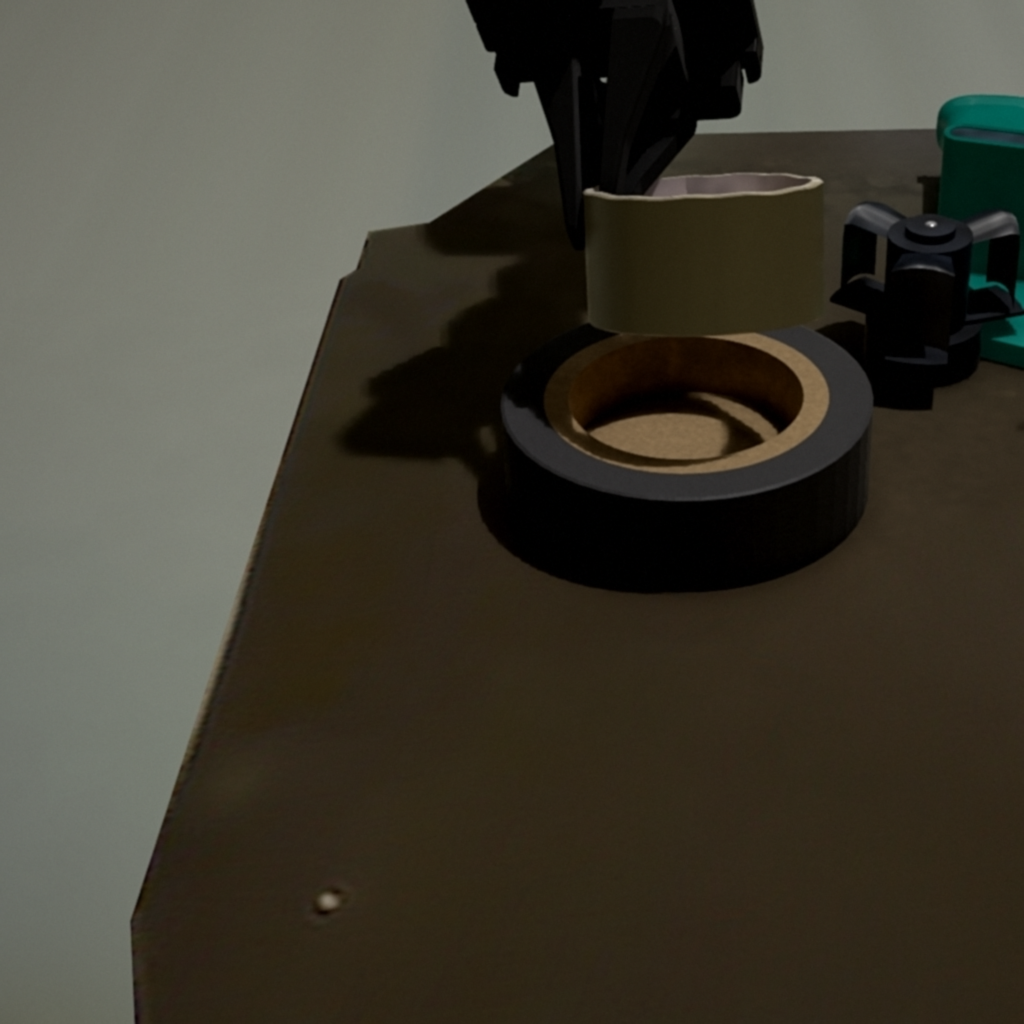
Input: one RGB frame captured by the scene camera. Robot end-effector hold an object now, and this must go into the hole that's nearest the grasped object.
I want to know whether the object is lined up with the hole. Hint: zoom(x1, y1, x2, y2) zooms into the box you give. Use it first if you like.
zoom(420, 0, 900, 480)
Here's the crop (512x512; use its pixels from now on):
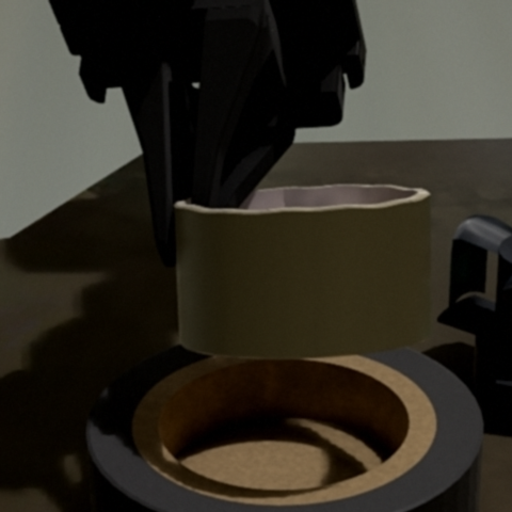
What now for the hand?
Tilt the object's top 20 degrees towards the camera, pivoting on its lower end. Shift the object 7.7 mm left and 9.1 mm away from the camera. Then slide it straight in.
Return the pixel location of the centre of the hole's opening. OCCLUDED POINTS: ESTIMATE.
[283, 421]
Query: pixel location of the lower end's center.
[304, 338]
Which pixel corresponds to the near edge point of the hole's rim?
[282, 489]
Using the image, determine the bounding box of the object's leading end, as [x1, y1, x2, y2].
[180, 319, 431, 359]
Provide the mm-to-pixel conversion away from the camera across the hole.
1.5
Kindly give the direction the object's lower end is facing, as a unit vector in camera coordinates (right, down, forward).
[0.05, 0.97, 0.25]
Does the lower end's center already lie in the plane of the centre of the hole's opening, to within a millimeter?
no
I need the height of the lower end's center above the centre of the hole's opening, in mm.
38.1
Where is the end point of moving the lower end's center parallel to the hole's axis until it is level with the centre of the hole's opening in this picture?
[305, 434]
